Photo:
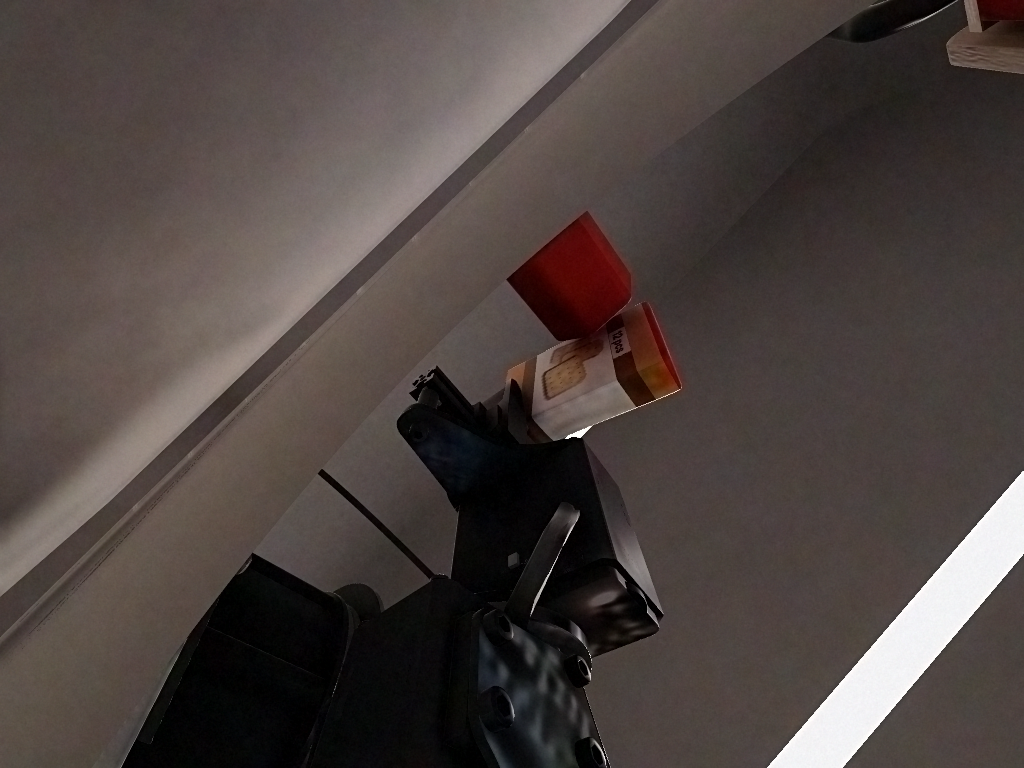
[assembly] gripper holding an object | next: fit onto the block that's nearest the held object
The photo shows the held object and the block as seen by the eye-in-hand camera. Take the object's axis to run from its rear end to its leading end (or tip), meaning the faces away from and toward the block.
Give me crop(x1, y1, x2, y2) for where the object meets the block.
crop(410, 230, 710, 530)
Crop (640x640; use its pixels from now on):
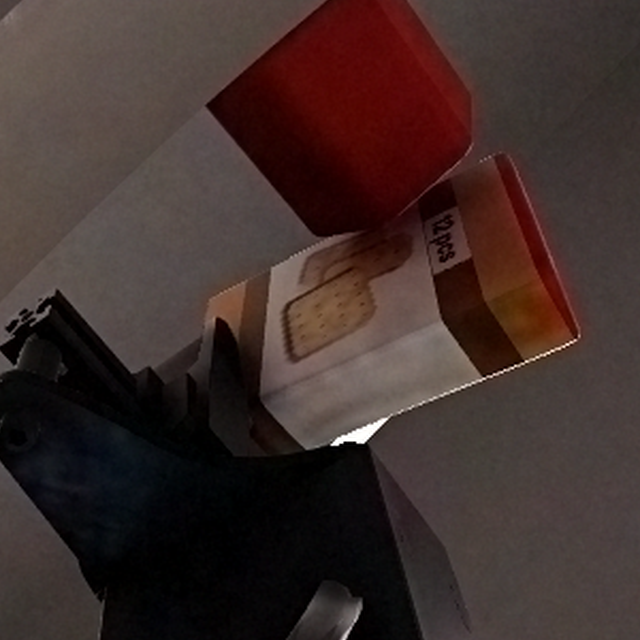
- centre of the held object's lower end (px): (343,286)
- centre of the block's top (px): (394,169)
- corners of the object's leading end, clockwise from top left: (206,297), (507,143), (551,270), (171,436)
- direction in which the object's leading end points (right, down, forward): [-0.56, -0.71, -0.42]
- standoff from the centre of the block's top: 0.0052 m
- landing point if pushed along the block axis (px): (328,268)
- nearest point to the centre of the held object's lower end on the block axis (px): (407,186)
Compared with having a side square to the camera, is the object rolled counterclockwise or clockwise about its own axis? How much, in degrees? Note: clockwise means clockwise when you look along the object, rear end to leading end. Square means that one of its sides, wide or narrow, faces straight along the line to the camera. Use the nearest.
18° counterclockwise
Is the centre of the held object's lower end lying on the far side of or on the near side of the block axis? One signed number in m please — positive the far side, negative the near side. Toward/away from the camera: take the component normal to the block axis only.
-0.0182
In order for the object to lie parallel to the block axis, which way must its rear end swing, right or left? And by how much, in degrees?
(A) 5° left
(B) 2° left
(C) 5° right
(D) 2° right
C
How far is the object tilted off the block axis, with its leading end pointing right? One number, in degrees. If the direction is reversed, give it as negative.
5
